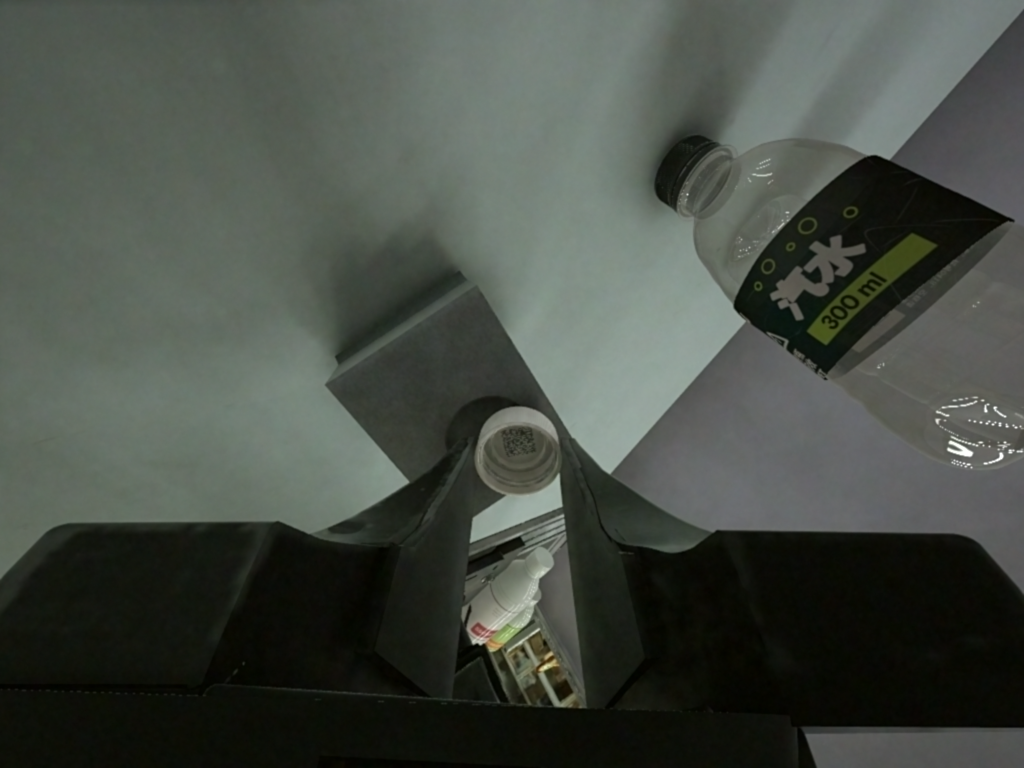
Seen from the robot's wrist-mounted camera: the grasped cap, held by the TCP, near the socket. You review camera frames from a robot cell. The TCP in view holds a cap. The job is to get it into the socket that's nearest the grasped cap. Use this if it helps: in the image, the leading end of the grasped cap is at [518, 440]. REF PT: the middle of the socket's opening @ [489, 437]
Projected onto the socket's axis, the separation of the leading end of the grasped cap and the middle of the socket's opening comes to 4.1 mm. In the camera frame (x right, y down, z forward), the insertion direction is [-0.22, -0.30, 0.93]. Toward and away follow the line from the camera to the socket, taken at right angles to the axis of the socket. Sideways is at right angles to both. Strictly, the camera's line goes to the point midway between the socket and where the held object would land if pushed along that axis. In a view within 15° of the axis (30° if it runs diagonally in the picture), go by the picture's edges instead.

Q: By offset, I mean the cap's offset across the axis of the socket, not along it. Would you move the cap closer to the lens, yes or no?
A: Yes
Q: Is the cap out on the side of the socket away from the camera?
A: Yes
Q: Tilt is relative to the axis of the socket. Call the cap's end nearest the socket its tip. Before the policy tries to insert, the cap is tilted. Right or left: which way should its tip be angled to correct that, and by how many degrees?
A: Left, 15 degrees
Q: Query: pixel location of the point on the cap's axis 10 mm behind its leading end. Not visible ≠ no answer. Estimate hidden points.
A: [518, 454]
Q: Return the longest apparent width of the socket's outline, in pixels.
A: 89 px
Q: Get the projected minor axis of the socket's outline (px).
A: 79 px
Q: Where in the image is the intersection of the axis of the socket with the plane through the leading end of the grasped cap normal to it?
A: [491, 442]
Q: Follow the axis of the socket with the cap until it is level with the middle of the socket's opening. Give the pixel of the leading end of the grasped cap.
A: [516, 435]
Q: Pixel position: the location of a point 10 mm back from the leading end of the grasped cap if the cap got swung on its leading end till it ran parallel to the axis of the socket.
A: [525, 452]
